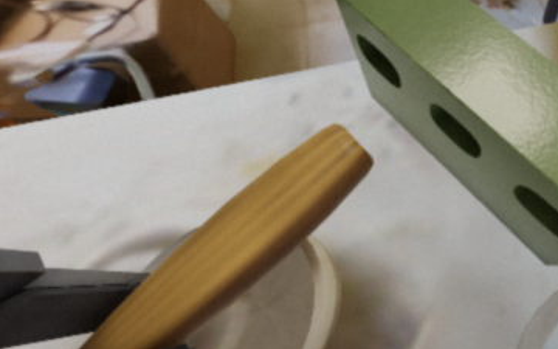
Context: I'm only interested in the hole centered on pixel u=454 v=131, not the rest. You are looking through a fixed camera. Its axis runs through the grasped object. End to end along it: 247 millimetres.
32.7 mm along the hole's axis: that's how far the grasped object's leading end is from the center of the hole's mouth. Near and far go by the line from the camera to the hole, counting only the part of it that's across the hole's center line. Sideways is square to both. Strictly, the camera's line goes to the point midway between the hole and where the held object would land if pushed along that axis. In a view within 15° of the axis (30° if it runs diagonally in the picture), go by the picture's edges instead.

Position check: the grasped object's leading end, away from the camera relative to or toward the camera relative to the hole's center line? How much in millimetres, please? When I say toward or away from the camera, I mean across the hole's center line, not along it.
Hard to tell from this view: probably between 4.0 mm toward and 6.0 mm away. I'd look again from closer, or from another side.
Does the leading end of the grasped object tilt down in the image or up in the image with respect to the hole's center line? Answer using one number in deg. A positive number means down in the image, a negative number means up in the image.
-1
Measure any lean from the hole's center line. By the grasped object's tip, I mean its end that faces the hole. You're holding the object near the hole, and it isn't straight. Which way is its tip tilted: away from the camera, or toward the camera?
toward
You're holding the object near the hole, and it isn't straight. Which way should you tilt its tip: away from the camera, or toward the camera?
away
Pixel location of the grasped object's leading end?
[357, 141]
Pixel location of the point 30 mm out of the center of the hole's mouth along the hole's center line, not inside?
[403, 180]
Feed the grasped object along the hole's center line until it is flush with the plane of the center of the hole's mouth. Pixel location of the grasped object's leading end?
[415, 92]
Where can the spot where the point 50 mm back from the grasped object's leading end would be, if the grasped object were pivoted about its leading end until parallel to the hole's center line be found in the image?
[240, 240]
